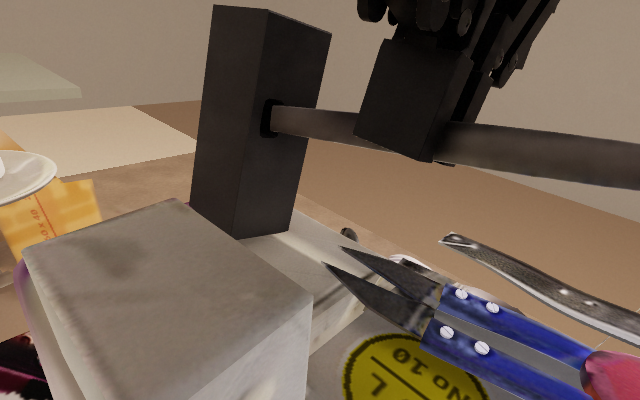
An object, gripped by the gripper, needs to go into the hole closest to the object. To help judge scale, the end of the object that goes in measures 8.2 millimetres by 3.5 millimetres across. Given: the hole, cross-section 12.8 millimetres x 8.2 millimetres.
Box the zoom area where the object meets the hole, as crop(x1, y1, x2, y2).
crop(250, 40, 370, 160)
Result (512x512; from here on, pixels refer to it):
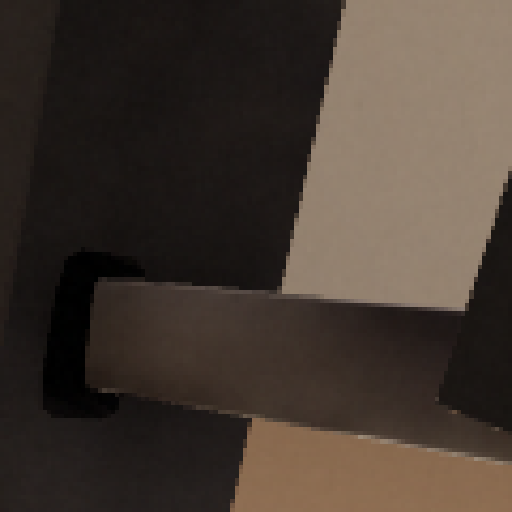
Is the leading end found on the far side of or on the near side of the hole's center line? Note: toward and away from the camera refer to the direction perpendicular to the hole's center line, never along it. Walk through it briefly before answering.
Leading end at (101, 334), hole at (93, 337)
Gap along the axis ≈ 4.7 mm
Pushed straight in, it lands at (65, 319)
Its miss has a component of 32.3 px to the near side
Scale that way ≈ 10.66 px/mm
Offset = 32.3 / 10.66 = 3.0 mm
Answer: near side
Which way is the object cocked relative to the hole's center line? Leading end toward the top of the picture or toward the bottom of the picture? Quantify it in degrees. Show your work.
Leading end at (101, 334)
20 mm back along its center line: (307, 362)
If it were straight, that would be at (281, 408)
The difference has a component of 52.7 px toward the top of the picture
At about 15.57 px/mm, that's 52.7 / 15.57 = 3.4 mm
Its back end leans asin(3.4 / 20) = 10° that way, so its leading end points toward the bottom of the picture
Answer: down, 10°
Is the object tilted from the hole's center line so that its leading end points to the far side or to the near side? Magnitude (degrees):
near side, 3°
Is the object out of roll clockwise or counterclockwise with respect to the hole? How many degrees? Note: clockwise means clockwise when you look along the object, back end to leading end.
clockwise, 2°
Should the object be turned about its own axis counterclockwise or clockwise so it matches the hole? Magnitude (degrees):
counterclockwise, 2°
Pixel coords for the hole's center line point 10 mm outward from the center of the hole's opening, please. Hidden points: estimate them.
(172, 371)
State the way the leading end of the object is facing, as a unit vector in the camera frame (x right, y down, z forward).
[-0.75, -0.23, 0.62]
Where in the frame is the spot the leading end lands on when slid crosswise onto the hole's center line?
(129, 352)
